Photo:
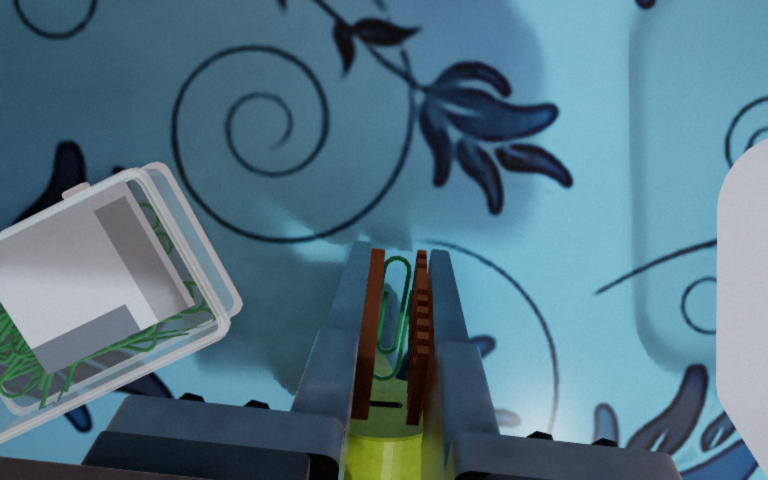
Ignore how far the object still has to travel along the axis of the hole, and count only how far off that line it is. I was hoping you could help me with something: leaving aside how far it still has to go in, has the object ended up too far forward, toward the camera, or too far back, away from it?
back
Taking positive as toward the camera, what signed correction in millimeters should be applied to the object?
+8.3 mm
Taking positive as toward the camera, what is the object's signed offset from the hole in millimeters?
-8.3 mm
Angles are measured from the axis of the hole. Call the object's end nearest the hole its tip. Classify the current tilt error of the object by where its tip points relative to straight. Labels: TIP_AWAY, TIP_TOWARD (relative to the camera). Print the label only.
TIP_TOWARD
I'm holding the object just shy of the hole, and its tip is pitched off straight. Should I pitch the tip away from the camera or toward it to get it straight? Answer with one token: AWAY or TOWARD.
AWAY
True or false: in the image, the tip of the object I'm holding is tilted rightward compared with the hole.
False
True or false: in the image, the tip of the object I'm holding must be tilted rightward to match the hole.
True
